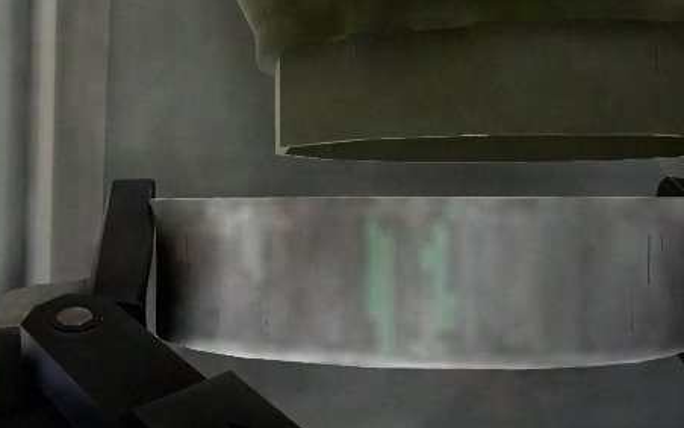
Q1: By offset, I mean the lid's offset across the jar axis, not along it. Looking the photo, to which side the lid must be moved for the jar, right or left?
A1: Right
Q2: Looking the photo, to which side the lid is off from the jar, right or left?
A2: Left
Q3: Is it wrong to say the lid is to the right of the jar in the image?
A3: Yes
